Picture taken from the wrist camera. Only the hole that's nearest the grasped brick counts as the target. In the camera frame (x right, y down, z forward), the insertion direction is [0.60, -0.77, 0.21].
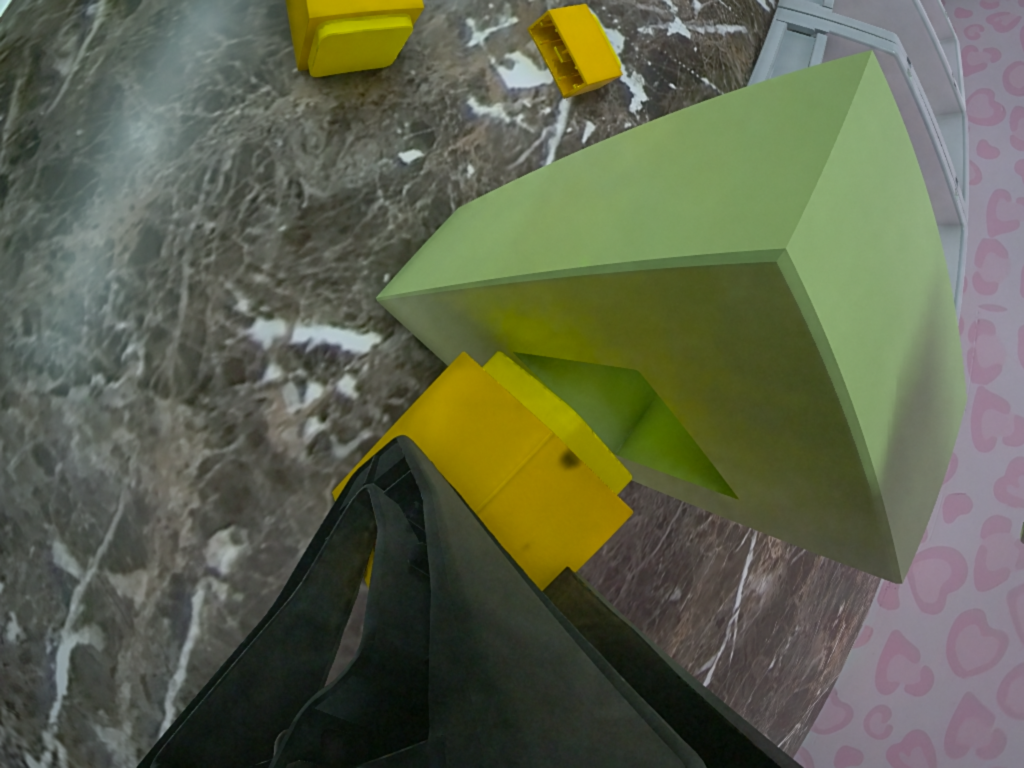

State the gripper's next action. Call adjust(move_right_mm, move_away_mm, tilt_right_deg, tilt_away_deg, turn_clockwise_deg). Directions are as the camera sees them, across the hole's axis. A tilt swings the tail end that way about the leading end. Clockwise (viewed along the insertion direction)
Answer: adjust(9.7, -2.1, 8, -9, -14)
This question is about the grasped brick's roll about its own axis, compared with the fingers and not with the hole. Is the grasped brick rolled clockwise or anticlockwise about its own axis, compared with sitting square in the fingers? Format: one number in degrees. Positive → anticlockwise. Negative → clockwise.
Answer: -13
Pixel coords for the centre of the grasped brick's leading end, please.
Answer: [566, 414]
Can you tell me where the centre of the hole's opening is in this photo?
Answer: [623, 423]
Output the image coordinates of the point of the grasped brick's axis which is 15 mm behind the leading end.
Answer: [510, 472]
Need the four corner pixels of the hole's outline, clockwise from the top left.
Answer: [512, 351], [637, 370], [739, 500], [614, 454]
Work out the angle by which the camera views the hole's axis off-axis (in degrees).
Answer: 74
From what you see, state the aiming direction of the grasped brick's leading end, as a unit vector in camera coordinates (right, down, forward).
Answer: [0.69, -0.72, 0.04]
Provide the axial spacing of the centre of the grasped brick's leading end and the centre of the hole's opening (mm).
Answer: 4
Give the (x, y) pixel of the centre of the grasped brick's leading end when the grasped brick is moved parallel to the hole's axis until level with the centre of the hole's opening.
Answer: [579, 395]
